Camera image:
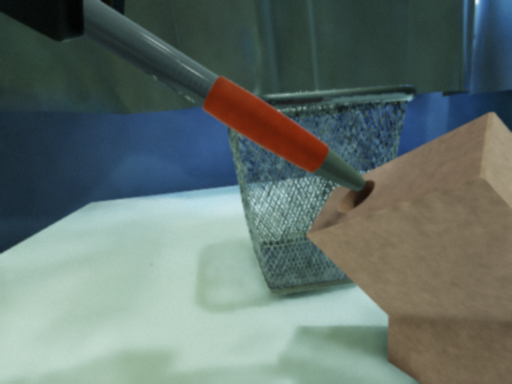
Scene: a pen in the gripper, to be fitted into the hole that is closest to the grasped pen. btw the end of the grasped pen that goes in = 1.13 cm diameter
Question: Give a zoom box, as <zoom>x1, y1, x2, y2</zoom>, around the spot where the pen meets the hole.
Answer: <zoom>260, 80, 420, 240</zoom>
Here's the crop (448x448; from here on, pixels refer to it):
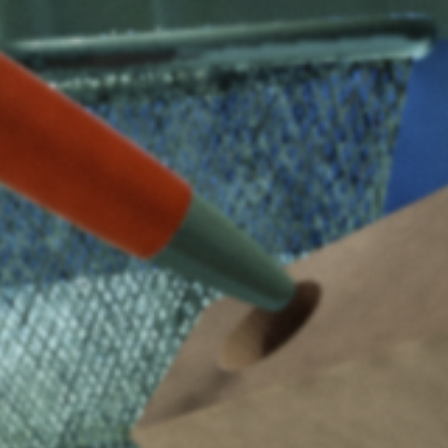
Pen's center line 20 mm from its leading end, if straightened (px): (166, 174)

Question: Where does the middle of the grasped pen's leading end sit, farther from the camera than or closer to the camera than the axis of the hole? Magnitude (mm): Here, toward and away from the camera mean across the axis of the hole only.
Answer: 1 mm closer
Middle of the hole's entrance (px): (267, 325)
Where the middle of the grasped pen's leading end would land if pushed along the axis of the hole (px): (295, 307)
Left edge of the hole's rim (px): (219, 366)

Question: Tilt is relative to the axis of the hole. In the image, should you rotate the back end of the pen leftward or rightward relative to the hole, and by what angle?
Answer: Rightward, 13°

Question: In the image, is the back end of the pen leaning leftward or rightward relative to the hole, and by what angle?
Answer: Leftward, 13°
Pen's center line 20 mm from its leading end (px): (143, 209)
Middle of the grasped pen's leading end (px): (283, 296)
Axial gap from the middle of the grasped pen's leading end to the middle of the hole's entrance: 2 mm

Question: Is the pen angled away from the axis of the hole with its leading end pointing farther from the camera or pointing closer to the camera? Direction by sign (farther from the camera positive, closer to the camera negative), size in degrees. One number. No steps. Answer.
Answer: 8
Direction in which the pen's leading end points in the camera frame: [0.86, 0.48, 0.18]
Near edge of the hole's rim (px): (284, 344)
